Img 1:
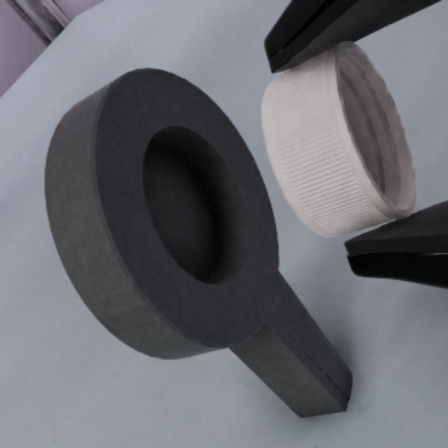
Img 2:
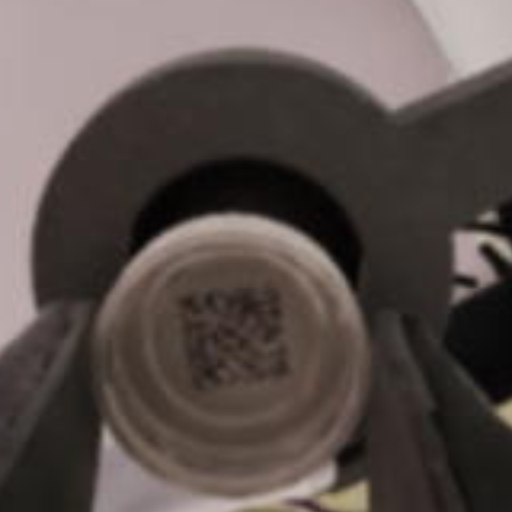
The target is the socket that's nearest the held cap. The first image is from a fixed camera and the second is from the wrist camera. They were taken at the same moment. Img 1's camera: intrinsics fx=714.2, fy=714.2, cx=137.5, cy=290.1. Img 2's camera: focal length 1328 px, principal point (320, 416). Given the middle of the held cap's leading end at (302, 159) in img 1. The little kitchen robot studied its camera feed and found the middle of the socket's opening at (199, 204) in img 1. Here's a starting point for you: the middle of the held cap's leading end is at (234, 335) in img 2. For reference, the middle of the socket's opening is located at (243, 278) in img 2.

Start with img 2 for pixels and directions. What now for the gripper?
Tilt the held cap's back end 3 degrees to the far side, pivoting on its leading end. Then guide it straight in.
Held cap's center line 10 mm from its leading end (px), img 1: (356, 137)
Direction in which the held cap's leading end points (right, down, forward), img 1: [-0.76, 0.25, 0.60]
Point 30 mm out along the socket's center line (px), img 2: (235, 353)
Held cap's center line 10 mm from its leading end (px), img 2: (232, 359)
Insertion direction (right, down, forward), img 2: [-0.02, -0.38, 0.93]
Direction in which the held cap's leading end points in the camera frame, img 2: [-0.03, -0.32, 0.95]
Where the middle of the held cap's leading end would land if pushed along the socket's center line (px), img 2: (240, 279)
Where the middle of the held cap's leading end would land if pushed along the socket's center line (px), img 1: (198, 202)
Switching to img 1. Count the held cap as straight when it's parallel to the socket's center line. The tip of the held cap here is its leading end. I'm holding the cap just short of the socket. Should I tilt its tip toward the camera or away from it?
Away from the camera.
